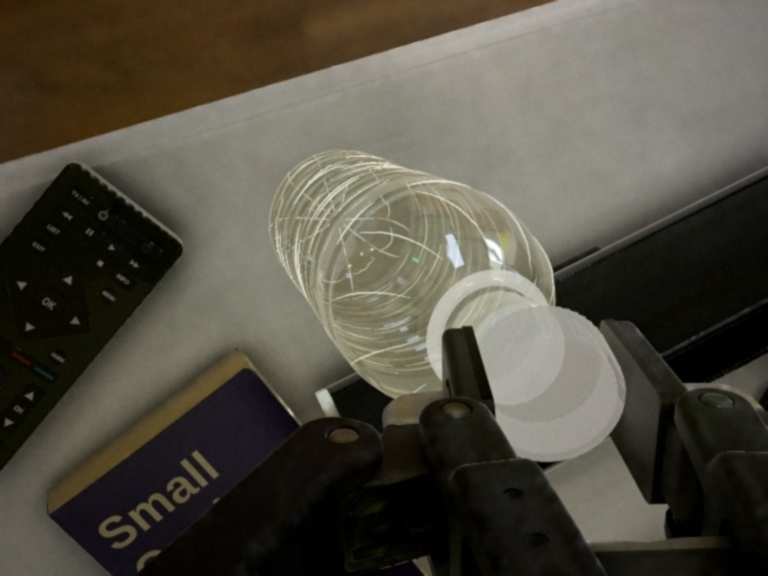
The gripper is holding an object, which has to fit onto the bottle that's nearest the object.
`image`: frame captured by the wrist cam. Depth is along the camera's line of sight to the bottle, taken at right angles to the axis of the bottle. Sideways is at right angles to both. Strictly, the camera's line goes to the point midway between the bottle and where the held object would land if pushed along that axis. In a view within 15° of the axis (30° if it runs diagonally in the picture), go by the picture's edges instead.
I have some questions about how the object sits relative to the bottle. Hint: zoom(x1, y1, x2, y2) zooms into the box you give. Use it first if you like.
zoom(440, 240, 680, 480)
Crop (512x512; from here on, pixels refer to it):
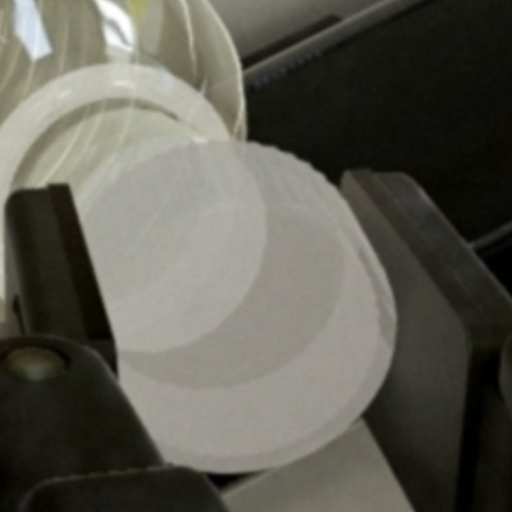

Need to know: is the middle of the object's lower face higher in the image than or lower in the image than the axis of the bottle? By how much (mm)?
Higher, 0.6 mm

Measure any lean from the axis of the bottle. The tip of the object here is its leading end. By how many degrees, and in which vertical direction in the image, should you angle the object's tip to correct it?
15.1° down

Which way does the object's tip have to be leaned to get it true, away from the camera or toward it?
Toward

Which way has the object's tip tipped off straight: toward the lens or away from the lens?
Away from the lens, by 7.9°.
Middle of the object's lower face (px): (213, 275)
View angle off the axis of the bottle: 31.7 degrees
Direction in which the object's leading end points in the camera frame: [0.00, -0.37, 0.93]
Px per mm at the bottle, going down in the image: 9.6
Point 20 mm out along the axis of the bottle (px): (255, 314)
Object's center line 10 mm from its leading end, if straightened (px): (262, 312)
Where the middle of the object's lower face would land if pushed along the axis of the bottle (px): (166, 240)
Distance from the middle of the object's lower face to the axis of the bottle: 0.6 mm
